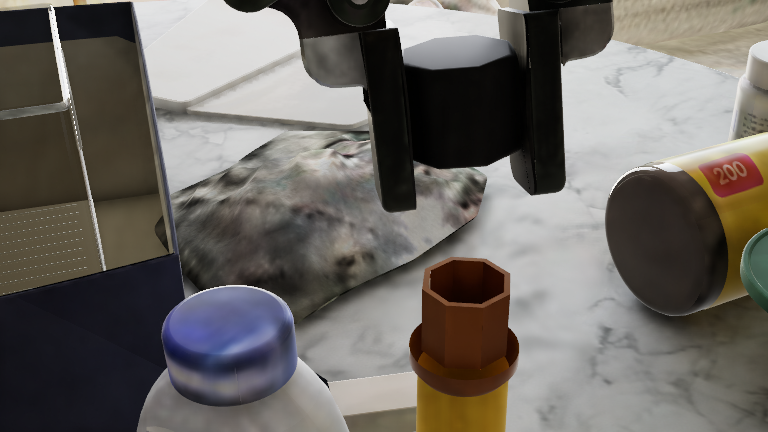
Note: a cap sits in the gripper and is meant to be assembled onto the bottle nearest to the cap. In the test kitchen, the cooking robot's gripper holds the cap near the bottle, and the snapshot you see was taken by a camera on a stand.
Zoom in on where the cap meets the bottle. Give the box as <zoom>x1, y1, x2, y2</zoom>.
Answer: <zoom>290, 10, 680, 400</zoom>
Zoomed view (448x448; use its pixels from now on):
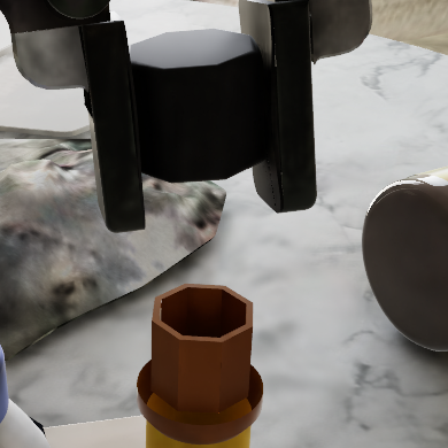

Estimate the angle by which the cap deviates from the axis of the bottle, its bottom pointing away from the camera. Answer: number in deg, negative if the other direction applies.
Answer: -4

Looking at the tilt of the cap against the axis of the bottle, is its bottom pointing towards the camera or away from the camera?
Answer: towards

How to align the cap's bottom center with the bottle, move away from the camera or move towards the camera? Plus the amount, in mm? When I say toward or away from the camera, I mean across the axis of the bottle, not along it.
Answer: 2 mm away

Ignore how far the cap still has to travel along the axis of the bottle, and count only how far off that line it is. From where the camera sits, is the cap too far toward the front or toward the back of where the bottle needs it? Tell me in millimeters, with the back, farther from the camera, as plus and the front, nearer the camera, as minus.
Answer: -2 mm

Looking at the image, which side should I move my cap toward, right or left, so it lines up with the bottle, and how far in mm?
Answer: Right, 2 mm

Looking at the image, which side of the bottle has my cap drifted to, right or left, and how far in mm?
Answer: Left, 2 mm

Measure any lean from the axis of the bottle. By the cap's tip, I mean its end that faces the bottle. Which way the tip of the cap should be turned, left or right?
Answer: It should be turned to the left.

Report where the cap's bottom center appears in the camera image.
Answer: (197, 157)

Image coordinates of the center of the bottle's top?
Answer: (202, 311)

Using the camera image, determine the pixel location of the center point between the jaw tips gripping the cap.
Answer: (206, 210)

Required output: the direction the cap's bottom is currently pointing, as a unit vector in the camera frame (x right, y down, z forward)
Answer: [0.10, 0.89, 0.44]

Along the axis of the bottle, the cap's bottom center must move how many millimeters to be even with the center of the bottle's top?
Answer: 36 mm

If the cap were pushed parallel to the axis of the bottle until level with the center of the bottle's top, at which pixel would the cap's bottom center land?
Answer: (192, 316)

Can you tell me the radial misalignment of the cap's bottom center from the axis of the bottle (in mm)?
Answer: 3
